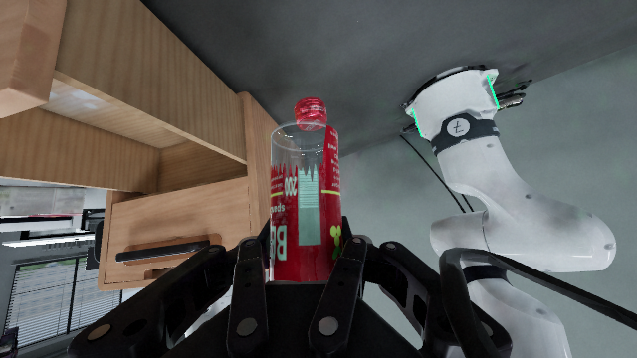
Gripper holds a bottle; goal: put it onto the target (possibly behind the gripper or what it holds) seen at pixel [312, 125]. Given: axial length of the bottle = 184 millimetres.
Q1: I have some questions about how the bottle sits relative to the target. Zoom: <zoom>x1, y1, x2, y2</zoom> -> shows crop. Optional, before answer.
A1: <zoom>220, 80, 380, 240</zoom>
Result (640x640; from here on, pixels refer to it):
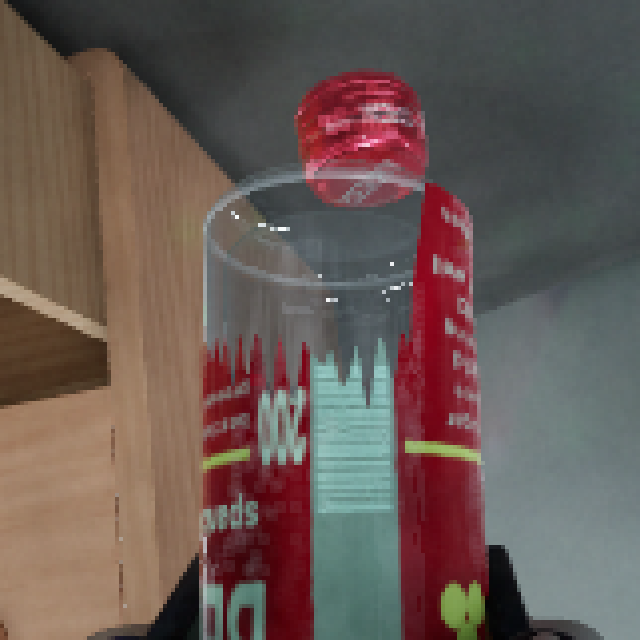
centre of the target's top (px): [369, 183]
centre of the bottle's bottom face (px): [338, 218]
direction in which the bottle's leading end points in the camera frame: [-0.03, -0.97, 0.23]
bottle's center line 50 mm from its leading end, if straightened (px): [371, 456]
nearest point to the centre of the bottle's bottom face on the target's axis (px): [376, 229]
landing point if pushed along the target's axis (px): [331, 170]

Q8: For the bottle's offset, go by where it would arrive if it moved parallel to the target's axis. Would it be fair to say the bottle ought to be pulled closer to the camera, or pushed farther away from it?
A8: pushed

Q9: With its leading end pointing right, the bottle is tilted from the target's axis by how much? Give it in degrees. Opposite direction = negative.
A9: +6
